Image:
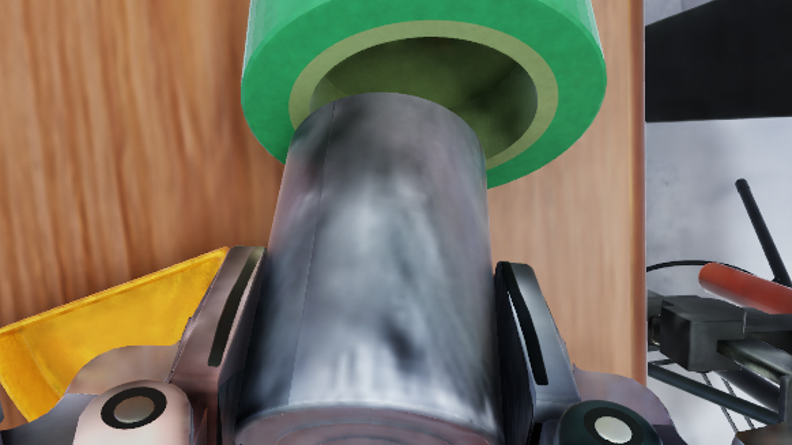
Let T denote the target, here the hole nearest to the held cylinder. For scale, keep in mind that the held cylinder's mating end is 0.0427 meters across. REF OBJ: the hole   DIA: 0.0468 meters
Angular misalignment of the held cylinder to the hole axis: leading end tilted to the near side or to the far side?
Far side
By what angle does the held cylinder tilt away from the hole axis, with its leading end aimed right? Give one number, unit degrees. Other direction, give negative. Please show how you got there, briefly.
Leading end at (386, 167)
50 mm back along its center line: (371, 387)
If it were straight, that would be at (391, 404)
The difference has a component of 17.3 px left
At about 5.75 px/mm, that's 17.3 / 5.75 = 3.0 mm
Its rear end leans asin(3.0 / 50) = 3° that way, so its leading end points right
Answer: +3
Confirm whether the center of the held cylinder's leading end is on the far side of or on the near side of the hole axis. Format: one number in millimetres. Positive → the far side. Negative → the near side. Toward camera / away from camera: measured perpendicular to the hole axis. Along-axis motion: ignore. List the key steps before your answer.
Leading end at (386, 167), hole at (423, 115)
Gap along the axis ≈ 5.6 mm
Pushed straight in, it lands at (386, 145)
Its miss has a component of 28.1 px to the far side
Scale that way ≈ 2.66 px/mm
Offset = 28.1 / 2.66 = 10.6 mm
Answer: +10.6
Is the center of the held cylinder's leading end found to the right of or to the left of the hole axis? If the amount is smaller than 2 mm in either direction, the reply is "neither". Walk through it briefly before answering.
Leading end at (386, 167), hole at (423, 115)
Gap along the axis ≈ 5.6 mm
Pushed straight in, it lands at (386, 145)
Its miss has a component of 38.1 px left
Scale that way ≈ 4.67 px/mm
Offset = 38.1 / 4.67 = 8.2 mm
Answer: Left
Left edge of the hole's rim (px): (310, 120)
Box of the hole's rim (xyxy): [309, 36, 537, 173]
